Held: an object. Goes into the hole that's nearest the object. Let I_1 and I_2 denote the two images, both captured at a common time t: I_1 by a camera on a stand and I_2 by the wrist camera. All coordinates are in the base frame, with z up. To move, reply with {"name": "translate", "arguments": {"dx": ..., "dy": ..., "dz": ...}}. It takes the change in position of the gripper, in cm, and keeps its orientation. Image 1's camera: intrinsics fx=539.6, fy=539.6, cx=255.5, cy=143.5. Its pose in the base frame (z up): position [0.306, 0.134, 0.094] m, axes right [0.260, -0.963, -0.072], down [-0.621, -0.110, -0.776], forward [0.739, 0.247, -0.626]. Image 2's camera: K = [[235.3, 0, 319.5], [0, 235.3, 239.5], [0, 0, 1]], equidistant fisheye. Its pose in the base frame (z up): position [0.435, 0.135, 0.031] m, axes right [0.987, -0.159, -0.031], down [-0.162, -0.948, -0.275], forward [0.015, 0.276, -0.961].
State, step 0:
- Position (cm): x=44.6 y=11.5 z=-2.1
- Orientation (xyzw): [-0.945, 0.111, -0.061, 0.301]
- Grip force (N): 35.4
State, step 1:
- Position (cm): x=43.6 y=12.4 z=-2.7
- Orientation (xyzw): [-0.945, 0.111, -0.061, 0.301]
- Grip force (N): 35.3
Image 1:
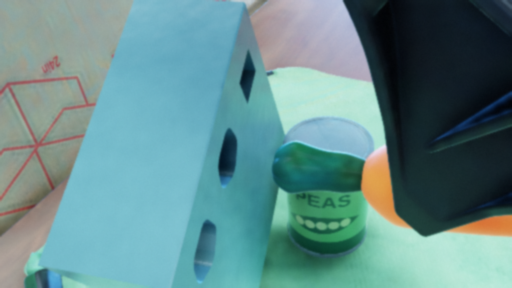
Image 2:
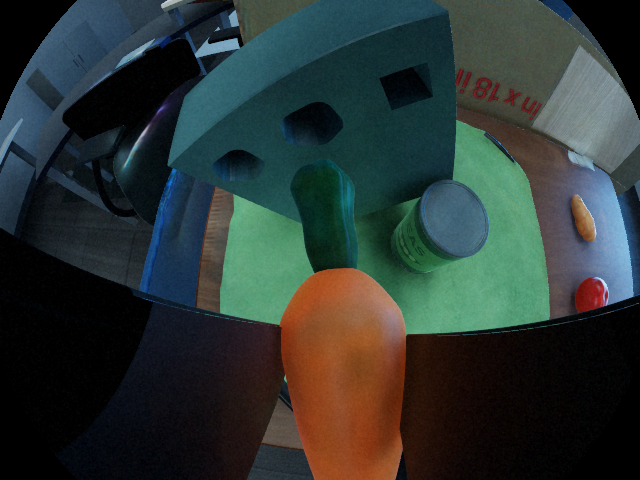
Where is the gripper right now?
x=43.6 y=12.4 z=-2.7
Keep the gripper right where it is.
{"name": "translate", "arguments": {"dx": 0.0, "dy": 0.0, "dz": 0.0}}
